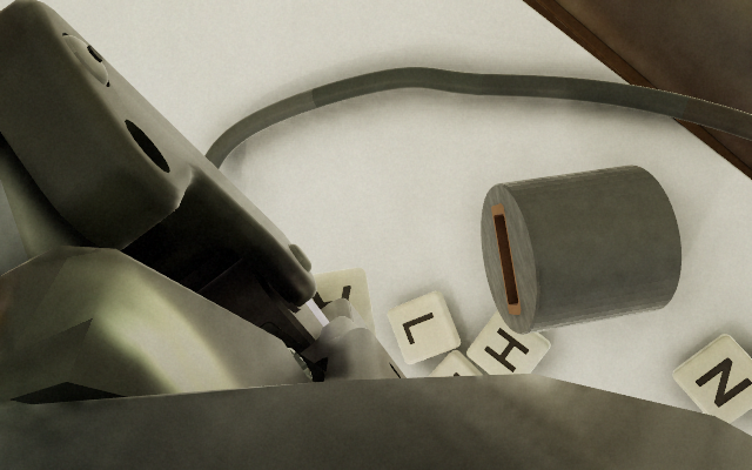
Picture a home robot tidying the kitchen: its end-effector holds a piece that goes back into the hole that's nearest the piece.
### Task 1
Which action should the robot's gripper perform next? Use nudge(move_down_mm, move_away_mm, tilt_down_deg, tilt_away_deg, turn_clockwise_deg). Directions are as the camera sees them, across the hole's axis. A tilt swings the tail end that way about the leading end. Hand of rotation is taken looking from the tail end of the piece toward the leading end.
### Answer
nudge(-5.9, -6.8, 0, 14, 2)
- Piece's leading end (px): (369, 306)
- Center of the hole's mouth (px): (506, 259)
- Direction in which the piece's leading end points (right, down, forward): [0.91, -0.12, 0.39]
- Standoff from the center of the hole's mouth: 33.3 mm
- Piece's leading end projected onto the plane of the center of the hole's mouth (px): (501, 285)
